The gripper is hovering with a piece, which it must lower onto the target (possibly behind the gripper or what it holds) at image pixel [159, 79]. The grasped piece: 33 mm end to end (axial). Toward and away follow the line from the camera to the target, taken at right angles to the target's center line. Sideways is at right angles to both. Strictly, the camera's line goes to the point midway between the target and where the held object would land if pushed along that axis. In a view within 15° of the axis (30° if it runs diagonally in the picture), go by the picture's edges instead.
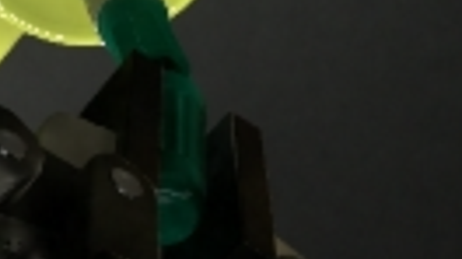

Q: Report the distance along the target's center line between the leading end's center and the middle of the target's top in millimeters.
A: 4.9 mm
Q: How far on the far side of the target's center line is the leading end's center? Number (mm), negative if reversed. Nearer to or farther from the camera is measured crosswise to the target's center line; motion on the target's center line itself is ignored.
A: 3.1
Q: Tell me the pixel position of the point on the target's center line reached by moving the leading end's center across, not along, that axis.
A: (164, 90)
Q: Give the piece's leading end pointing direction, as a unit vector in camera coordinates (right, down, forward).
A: [0.08, -0.46, 0.89]
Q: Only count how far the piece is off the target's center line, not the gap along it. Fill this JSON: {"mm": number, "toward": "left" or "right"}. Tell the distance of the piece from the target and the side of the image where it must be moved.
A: {"mm": 2.1, "toward": "right"}
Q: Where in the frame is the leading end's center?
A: (159, 108)
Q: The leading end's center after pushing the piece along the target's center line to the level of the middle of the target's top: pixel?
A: (155, 97)
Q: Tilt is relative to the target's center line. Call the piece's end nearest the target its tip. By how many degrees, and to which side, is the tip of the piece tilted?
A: 12° to the right
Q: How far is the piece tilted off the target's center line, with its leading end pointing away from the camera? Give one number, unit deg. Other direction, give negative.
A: -2
